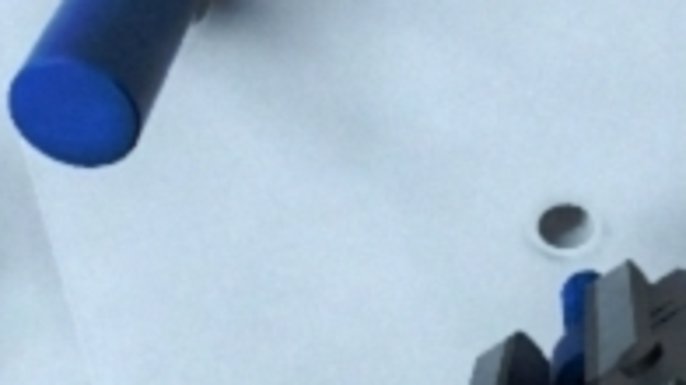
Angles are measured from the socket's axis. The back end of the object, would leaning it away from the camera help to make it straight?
Yes
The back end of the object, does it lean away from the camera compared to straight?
No
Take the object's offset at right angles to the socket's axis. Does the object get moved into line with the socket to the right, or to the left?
left
